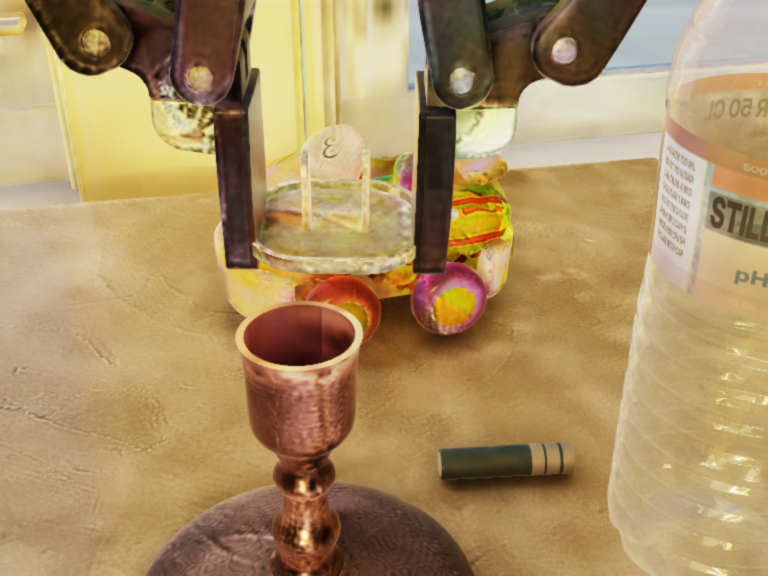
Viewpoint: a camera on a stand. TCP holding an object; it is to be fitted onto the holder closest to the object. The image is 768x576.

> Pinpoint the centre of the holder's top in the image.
[299, 333]
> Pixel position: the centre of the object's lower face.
[336, 230]
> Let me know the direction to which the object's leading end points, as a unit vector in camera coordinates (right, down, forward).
[-0.01, 0.82, 0.58]
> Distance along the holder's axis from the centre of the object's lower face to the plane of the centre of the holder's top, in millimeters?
28.0 mm
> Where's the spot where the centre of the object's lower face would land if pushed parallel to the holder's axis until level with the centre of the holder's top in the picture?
[338, 339]
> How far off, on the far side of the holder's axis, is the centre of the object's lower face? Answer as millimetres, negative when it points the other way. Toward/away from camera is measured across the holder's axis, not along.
-2.7
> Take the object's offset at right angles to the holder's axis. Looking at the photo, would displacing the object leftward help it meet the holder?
Yes
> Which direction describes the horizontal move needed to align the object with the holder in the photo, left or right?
Left
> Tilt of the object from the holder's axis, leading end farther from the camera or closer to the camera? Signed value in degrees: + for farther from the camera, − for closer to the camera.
5
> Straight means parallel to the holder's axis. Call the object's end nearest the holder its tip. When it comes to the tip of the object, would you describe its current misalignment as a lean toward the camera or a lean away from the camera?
Away
